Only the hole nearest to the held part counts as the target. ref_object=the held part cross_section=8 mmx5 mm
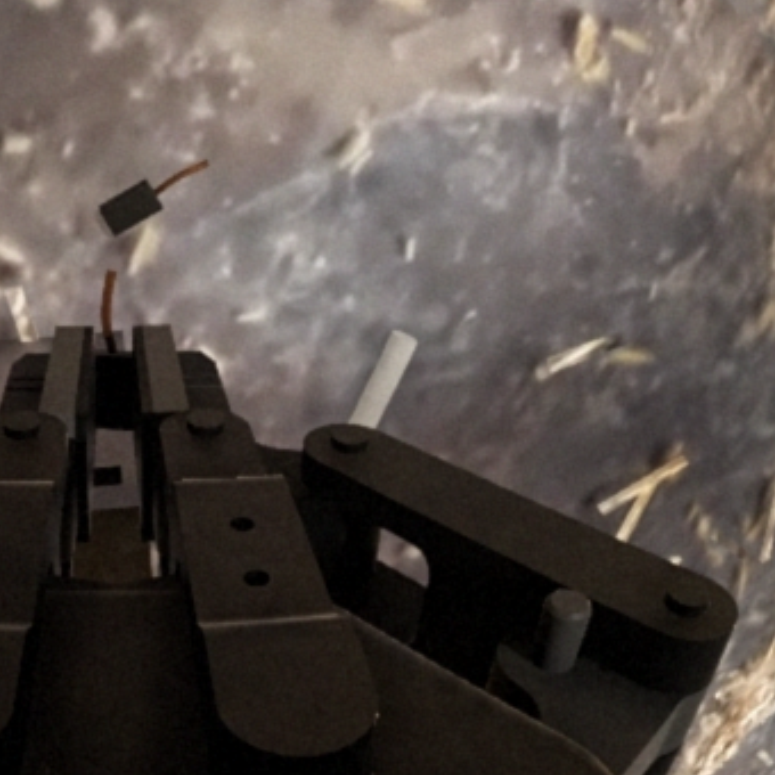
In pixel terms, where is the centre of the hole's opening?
x=95, y=477

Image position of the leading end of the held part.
x=114, y=426

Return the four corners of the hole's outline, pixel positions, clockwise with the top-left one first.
x=69, y=469, x=120, y=465, x=122, y=484, x=69, y=488

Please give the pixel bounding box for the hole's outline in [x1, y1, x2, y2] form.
[69, 465, 122, 488]

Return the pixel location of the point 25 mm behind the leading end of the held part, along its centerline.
x=112, y=292

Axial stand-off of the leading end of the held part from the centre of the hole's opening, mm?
10.8 mm

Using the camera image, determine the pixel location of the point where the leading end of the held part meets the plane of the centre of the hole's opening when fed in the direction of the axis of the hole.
x=118, y=475

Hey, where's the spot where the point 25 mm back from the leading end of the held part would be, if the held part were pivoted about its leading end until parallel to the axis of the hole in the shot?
x=102, y=299

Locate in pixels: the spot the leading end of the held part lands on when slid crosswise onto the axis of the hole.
x=90, y=427

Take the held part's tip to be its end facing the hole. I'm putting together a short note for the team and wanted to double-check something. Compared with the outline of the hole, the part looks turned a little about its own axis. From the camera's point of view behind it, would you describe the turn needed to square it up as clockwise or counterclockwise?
Counterclockwise

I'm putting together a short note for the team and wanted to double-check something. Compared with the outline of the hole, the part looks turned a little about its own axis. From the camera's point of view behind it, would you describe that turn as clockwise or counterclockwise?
Clockwise

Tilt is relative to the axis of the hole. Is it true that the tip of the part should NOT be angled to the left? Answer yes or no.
yes

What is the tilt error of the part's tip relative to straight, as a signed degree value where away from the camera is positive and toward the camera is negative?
-10°

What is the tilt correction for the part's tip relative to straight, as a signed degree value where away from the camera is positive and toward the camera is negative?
+10°

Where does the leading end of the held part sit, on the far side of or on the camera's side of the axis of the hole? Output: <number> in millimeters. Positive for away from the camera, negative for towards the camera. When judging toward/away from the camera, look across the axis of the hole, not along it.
-0.2

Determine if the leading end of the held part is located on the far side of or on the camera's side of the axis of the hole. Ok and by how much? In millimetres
Camera's side, 0.2 mm

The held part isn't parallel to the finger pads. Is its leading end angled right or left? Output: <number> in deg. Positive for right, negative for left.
0

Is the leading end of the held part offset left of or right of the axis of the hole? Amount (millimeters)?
Right, 4.3 mm

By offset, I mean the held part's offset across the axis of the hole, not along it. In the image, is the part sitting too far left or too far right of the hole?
Right

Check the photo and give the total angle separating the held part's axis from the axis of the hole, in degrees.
11 degrees
